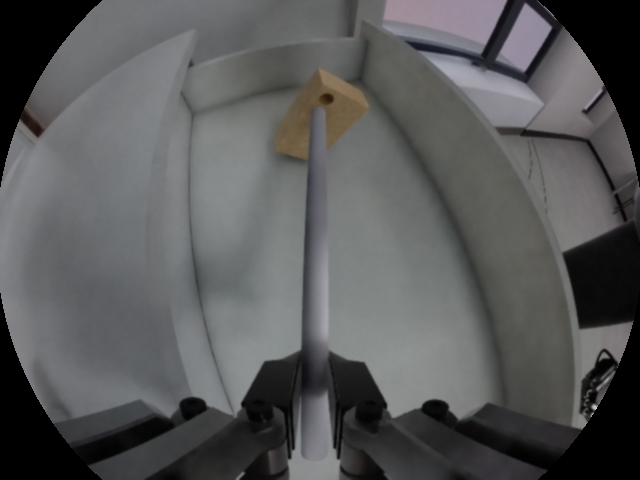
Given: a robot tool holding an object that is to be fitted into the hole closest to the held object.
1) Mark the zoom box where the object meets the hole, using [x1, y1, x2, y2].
[280, 60, 380, 160]
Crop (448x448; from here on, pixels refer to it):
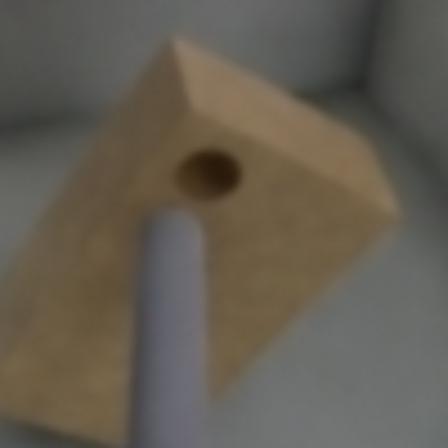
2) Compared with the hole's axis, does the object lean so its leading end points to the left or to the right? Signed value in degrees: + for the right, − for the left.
6
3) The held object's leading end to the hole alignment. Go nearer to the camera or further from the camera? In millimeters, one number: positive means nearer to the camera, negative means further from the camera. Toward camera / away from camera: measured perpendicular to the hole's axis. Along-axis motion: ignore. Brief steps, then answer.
Leading end at (171, 230), hole at (208, 175)
Gap along the axis ≈ 11.2 mm
Pushed straight in, it lands at (164, 194)
Its miss has a component of 9.6 px further from the camera
Scale that way ≈ 4.12 px/mm
Offset = 9.6 / 4.12 = 2.3 mm
Final answer: 2.3
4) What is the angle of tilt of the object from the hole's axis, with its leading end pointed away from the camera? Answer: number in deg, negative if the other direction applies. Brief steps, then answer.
Leading end at (171, 230)
50 mm back along its center line: (167, 405)
If it were straight, that would be at (210, 435)
The difference has a component of 33.9 px nearer to the camera
At about 4.34 px/mm, that's 33.9 / 4.34 = 7.8 mm
Its tail end leans asin(7.8 / 50) = 9° that way, so its leading end points further from the camera
Final answer: 9
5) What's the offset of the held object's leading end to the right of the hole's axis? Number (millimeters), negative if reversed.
-8.7
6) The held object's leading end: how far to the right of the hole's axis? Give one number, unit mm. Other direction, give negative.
-8.7
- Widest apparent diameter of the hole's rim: 68 px
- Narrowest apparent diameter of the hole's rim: 51 px
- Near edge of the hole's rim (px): (202, 150)
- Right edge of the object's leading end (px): (201, 225)
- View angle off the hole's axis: 36°
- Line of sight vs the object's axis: 31°
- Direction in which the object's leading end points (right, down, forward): [0.00, -0.90, 0.44]
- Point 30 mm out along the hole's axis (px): (234, 277)
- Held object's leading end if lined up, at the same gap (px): (217, 210)
